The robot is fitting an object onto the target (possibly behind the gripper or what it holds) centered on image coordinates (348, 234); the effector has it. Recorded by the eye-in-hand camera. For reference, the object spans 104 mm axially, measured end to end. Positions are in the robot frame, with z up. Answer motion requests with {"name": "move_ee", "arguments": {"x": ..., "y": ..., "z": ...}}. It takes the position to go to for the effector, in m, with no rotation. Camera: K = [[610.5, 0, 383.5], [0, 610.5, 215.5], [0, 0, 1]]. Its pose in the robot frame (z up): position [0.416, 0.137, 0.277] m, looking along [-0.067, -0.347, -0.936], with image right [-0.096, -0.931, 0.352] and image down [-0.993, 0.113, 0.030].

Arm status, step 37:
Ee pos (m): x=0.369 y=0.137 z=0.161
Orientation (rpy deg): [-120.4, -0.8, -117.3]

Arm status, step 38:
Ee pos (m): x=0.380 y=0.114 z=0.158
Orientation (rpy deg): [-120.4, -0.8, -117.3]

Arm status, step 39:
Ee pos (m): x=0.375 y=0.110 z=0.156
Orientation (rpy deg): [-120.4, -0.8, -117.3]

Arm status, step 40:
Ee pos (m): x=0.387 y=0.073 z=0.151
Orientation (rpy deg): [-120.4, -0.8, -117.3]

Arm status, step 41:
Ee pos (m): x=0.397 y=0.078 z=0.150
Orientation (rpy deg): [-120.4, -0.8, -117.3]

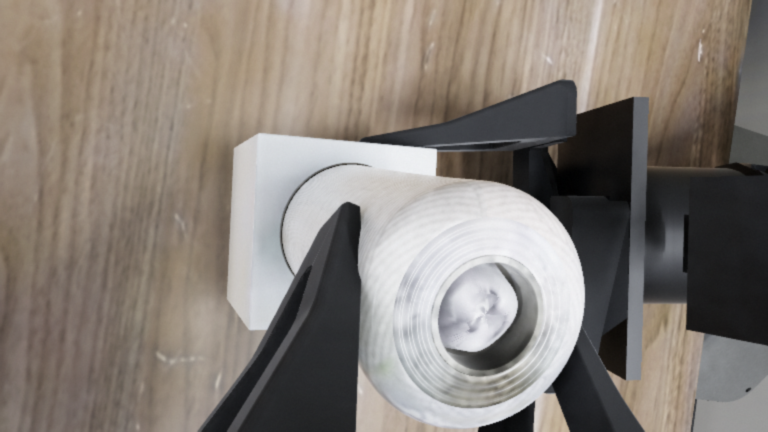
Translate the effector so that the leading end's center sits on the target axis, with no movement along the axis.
{"name": "move_ee", "arguments": {"x": 0.396, "y": 0.078, "z": 0.150}}
